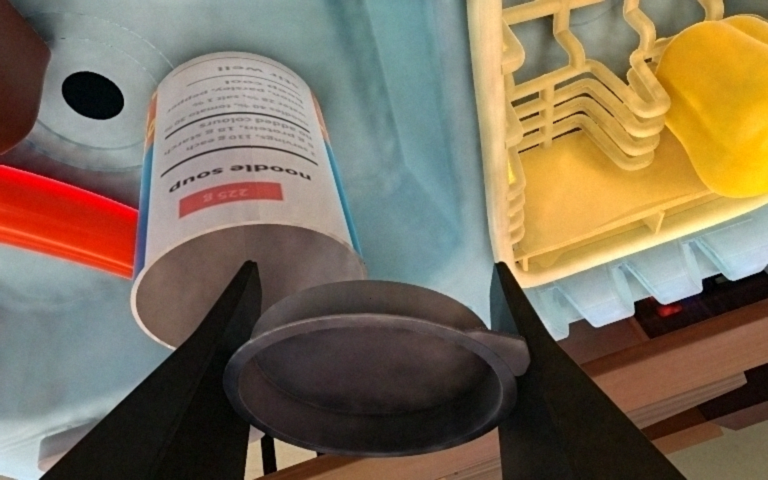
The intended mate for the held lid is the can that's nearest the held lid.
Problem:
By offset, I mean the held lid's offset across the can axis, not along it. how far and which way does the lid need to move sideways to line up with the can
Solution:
26.2 mm left

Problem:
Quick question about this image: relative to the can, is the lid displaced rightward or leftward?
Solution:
It's displaced rightward.

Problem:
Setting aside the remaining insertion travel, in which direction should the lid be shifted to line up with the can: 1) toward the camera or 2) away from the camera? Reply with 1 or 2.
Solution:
2

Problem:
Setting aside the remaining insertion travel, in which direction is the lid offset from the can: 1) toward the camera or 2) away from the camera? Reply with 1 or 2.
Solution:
1

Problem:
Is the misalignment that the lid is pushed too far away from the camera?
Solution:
No

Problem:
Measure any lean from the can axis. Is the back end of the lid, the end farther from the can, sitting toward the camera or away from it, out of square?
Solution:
Toward the camera

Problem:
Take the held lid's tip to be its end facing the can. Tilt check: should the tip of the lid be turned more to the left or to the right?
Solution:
left
